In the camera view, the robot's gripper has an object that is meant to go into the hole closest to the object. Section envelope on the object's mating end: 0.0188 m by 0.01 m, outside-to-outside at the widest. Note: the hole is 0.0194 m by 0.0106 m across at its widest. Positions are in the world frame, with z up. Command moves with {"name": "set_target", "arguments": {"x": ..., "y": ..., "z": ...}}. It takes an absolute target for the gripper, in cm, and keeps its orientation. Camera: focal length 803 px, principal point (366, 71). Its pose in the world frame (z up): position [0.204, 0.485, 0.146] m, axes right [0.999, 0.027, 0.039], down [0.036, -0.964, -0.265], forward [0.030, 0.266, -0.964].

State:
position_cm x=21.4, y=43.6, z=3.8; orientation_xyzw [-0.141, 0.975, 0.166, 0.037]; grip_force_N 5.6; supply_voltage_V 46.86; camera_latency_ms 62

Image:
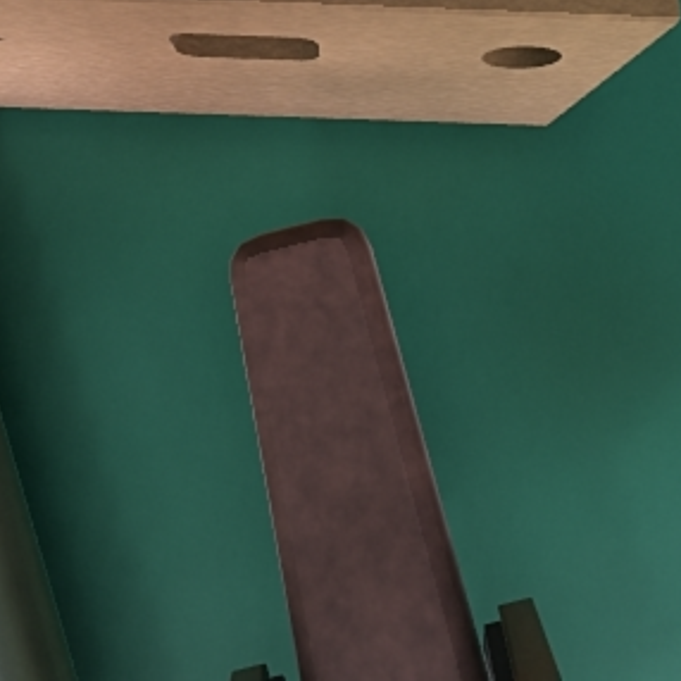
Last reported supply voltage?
46.86 V

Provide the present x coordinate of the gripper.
21.4 cm

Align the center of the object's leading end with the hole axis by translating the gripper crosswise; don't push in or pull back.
{"name": "set_target", "arguments": {"x": 20.7, "y": 43.6, "z": 4.3}}
